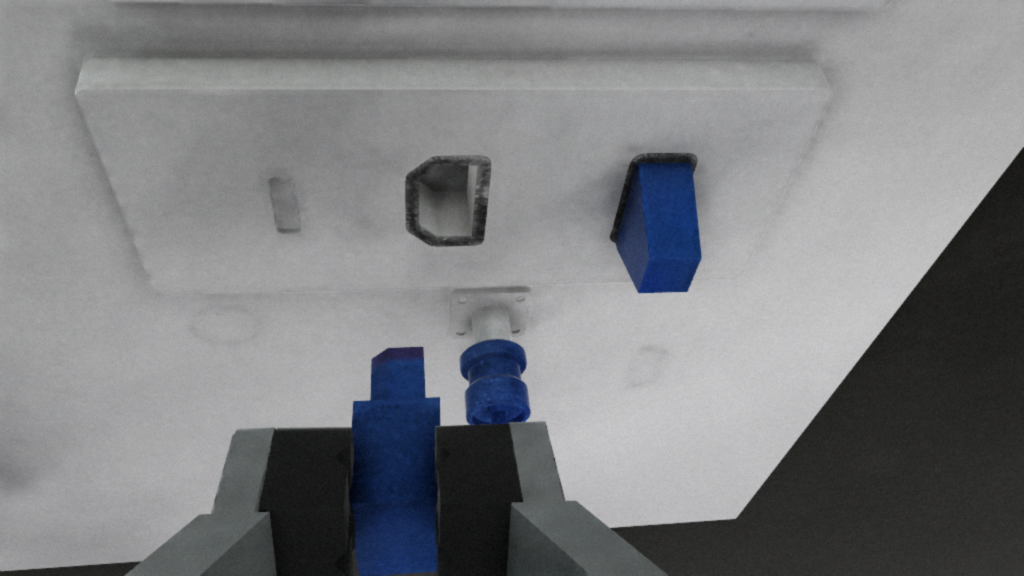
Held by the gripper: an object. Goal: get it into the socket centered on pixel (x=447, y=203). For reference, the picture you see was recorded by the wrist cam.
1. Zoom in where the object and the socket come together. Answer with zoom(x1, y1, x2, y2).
zoom(160, 46, 690, 576)
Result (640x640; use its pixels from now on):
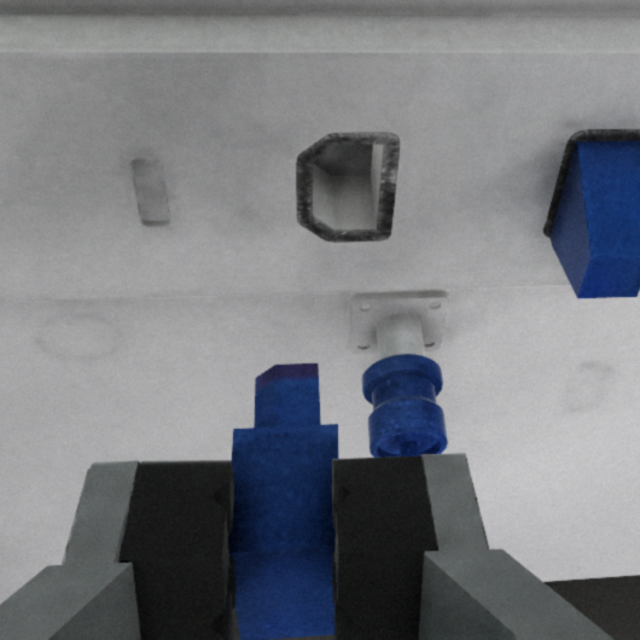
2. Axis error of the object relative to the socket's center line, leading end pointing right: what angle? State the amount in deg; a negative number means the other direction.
0.3
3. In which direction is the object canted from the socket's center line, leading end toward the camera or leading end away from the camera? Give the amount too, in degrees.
Away, 7.3°
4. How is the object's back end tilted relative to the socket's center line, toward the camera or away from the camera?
Toward
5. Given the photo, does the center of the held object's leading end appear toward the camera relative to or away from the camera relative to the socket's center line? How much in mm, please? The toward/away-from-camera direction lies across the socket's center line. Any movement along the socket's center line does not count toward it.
Away, 7.7 mm
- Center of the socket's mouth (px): (346, 190)
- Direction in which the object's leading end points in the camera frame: [-0.11, -0.72, 0.69]
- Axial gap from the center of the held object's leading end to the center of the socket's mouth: 30.8 mm
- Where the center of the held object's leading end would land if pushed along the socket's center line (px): (282, 228)
